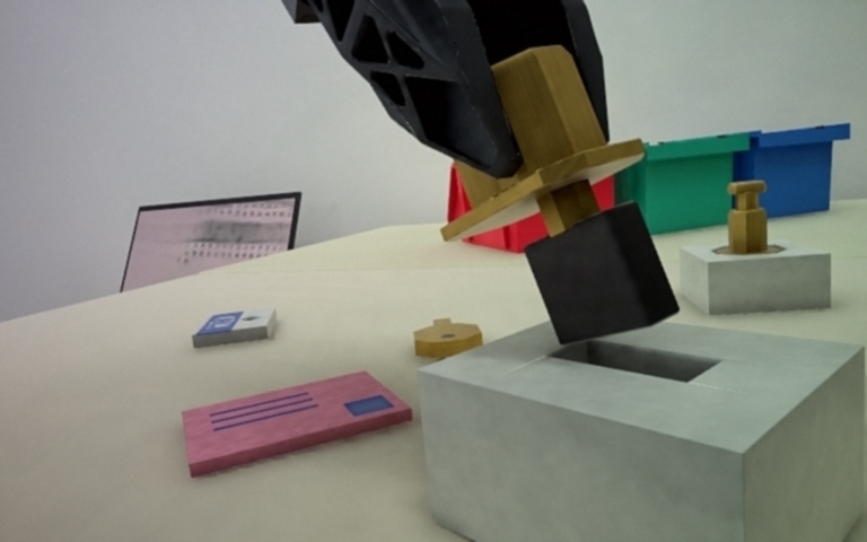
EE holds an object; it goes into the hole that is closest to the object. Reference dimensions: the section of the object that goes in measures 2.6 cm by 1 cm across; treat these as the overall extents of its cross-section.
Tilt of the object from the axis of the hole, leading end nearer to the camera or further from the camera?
Nearer
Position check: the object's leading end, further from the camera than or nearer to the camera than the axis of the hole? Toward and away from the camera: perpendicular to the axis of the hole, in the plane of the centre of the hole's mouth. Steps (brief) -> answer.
Leading end at (617, 330), hole at (629, 357)
Gap along the axis ≈ 5.1 mm
Pushed straight in, it lands at (618, 355)
Its miss has a component of 2.5 px further from the camera
Scale that way ≈ 1.52 px/mm
Offset = 2.5 / 1.52 = 1.6 mm
=> Further
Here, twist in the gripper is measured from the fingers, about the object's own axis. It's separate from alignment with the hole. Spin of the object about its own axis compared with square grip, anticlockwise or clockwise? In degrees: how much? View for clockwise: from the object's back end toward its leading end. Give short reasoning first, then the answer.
Across its leading end, its midline runs from (574, 340) to (668, 319)
Square in the fingers, that would run from (573, 340) to (669, 319)
So it's rolled about 1° clockwise
=> Clockwise, 1 degree
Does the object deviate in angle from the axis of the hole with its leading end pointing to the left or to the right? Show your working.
Leading end at (617, 330)
50 mm back along its center line: (527, 102)
If it were straight, that would be at (603, 73)
The difference has a component of 80.1 px to the left
At about 5.19 px/mm, that's 80.1 / 5.19 = 15.4 mm
Its back end leans asin(15.4 / 50) = 18° that way, so its leading end points to the right
=> Right
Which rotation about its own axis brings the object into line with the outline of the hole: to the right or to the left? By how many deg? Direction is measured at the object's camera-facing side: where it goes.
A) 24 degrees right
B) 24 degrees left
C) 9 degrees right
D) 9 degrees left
C
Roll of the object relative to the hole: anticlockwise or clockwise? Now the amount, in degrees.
Clockwise, 9 degrees
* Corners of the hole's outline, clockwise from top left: (547, 355), (585, 339), (721, 359), (686, 381)
